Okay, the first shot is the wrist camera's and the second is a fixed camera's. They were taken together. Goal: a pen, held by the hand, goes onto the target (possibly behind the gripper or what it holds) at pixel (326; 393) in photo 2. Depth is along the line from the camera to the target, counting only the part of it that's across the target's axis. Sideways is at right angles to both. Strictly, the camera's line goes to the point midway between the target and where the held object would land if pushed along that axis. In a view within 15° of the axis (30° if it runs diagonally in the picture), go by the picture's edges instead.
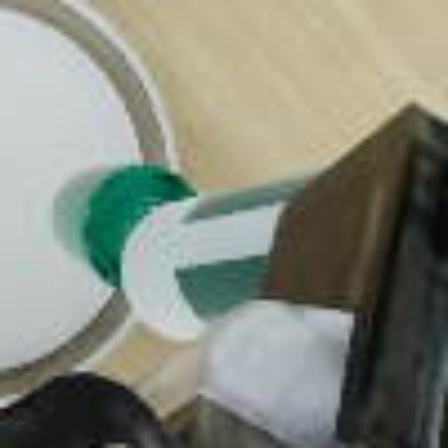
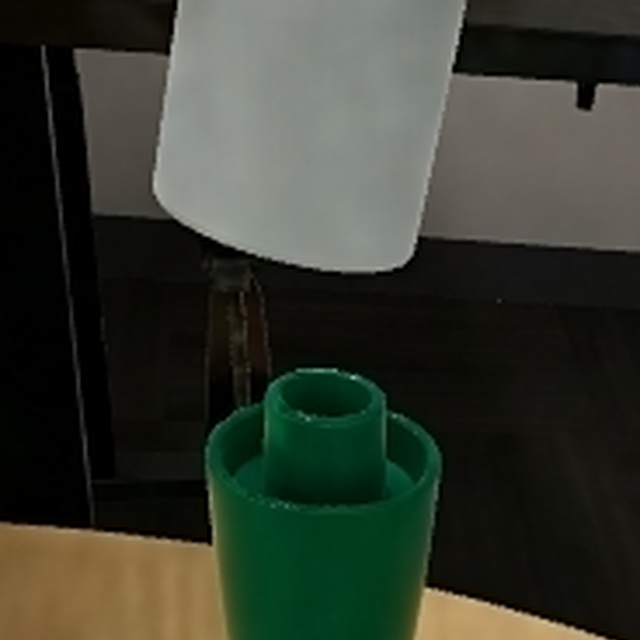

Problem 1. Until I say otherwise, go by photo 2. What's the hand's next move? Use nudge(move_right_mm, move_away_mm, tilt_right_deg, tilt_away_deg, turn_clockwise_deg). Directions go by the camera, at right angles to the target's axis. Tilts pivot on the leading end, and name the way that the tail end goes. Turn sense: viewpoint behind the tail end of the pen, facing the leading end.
nudge(3.1, 1.8, -9, -5, 0)
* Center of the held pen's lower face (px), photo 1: (185, 270)
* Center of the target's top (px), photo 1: (157, 234)
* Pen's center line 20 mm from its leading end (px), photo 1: (249, 260)
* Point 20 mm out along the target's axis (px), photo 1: (208, 249)
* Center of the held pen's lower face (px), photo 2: (285, 225)
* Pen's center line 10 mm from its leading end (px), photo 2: (310, 80)
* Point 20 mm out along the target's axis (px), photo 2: (331, 137)
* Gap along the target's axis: 14.1 mm
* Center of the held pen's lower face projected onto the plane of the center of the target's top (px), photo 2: (285, 402)
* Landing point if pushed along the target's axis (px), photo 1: (150, 258)
